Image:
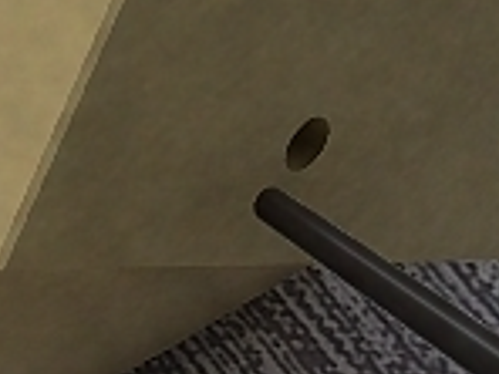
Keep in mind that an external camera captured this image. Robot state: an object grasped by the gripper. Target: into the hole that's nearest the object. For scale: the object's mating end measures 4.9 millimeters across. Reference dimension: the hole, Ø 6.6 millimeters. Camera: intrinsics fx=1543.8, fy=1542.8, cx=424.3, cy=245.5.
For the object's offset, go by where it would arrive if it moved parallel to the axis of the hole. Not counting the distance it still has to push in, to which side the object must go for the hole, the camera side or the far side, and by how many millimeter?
To the far side, 8.5 mm.

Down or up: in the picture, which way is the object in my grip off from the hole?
down
